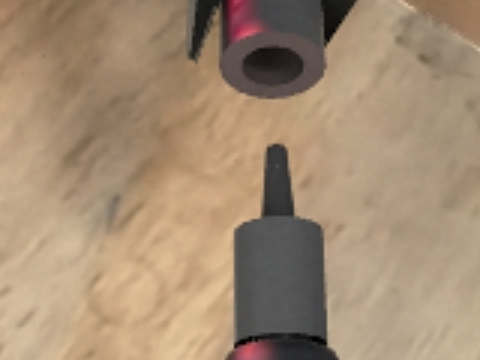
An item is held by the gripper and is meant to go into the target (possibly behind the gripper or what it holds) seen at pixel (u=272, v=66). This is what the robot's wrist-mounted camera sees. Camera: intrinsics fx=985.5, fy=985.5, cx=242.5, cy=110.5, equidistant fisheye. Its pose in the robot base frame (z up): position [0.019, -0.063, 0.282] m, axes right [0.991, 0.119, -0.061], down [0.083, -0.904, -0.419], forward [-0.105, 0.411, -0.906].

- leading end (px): [276, 147]
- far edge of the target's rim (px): [273, 86]
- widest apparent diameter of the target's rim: 63 px
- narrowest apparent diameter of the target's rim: 39 px
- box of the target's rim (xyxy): [241, 46, 304, 85]
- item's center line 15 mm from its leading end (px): [278, 252]
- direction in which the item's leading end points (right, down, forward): [-0.01, -0.88, 0.48]
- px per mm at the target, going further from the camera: 4.4
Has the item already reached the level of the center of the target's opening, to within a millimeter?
no
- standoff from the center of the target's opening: 14.0 mm
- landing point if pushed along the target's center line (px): [274, 66]
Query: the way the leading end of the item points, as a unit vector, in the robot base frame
[-0.13, 0.99, -0.07]
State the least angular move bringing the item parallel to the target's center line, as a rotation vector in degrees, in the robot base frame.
[-8, -1, 0]
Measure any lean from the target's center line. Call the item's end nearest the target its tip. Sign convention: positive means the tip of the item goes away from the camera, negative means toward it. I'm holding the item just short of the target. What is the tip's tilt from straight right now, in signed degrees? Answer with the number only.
-8
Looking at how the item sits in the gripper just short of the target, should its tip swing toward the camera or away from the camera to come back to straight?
Its tip should swing 8° away from the camera.
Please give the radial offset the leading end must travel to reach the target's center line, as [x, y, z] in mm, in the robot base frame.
[-0.2, 0.0, 0.0]
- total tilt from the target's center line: 8°
